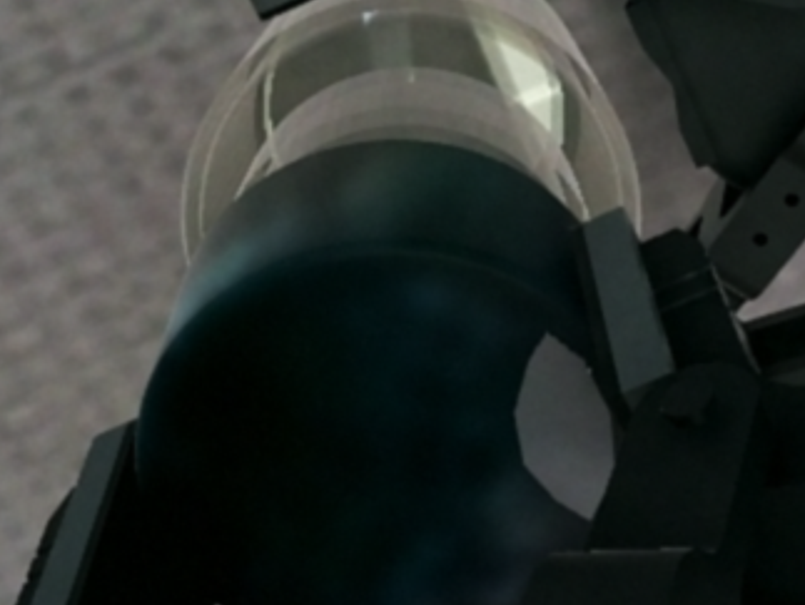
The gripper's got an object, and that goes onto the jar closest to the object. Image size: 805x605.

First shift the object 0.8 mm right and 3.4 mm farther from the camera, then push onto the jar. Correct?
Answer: Not yet. That move goes the wrong way. Swing the object's tail end 9 deg closer to the camera, pivoting on its leading end. Move the object 0.8 mm right and 3.4 mm closer to the camera. Then push it straight on.
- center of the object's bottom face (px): [399, 339]
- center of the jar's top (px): [408, 299]
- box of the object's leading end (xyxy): [176, 139, 618, 514]
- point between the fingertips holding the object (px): [390, 386]
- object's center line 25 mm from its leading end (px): [395, 454]
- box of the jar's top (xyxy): [208, 107, 604, 478]
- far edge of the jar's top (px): [396, 480]
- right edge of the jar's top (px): [606, 311]
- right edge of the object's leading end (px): [617, 349]
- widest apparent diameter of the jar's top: 398 px
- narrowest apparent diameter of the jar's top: 369 px
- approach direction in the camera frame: [-0.04, -0.25, 0.97]
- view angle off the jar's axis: 22 deg
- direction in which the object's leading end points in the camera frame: [-0.04, -0.40, 0.92]
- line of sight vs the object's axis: 33 deg
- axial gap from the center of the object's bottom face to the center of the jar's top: 6.0 mm
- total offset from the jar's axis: 3.5 mm
